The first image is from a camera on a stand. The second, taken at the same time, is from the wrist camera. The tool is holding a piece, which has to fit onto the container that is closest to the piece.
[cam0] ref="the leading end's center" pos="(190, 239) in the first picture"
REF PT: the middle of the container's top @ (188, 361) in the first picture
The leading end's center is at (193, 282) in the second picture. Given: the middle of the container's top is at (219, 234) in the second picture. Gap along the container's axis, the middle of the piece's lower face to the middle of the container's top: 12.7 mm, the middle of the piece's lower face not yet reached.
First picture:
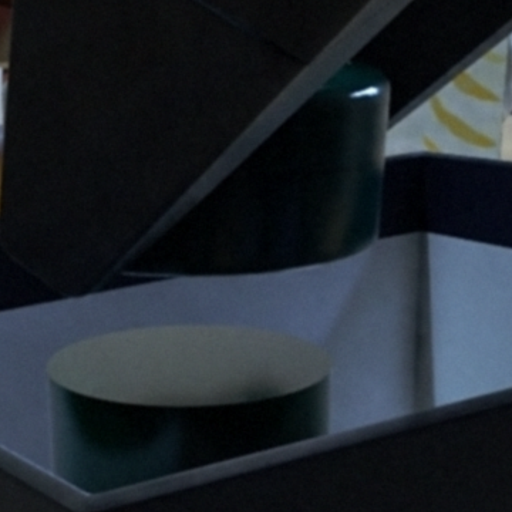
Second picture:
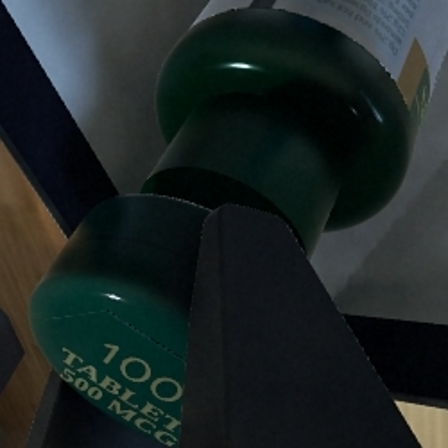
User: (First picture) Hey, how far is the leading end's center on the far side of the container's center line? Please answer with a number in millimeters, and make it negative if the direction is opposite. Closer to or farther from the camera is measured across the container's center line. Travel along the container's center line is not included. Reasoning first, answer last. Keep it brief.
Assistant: The first picture: leading end at (190, 239), container at (188, 361)
The second picture: leading end at (193, 282), container at (219, 234)
Let g be the gap along the axis, d the offset away from the first picture's camera, and s the offset to the right in the first picture
s ≈ 0.4 mm
In the first picture it looks 13.2 mm out along the axis: 0.96 g + 0.28 d = 13.2
In the second picture it looks 8.5 mm out along the axis: 0.83 g - 0.55 d - 0.08 s = 8.5
Solving: g = 12.7 mm, d = 3.6 mm
Answer: 3.6

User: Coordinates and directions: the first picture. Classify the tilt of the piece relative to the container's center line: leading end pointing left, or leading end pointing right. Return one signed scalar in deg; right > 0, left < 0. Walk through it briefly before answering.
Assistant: Leading end at (190, 239)
10 mm back along its center line: (192, 144)
If it were straight, that would be at (190, 144)
The difference has a component of 2.0 px right
At about 9.52 px/mm, that's 2.0 / 9.52 = 0.2 mm
Its tail end leans asin(0.2 / 10) = 1° that way, so its leading end points left
Answer: -1
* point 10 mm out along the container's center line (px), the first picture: (187, 271)
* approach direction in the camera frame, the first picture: [0.04, 0.93, 0.35]
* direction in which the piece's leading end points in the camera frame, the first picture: [0.02, 0.94, 0.35]
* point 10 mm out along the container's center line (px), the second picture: (195, 279)
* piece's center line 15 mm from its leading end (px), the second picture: (151, 363)
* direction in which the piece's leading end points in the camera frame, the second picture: [0.42, -0.61, 0.67]
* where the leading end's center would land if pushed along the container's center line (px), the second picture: (225, 222)
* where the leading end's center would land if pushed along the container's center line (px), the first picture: (191, 352)

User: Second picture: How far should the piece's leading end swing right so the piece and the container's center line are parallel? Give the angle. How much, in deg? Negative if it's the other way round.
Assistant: 1
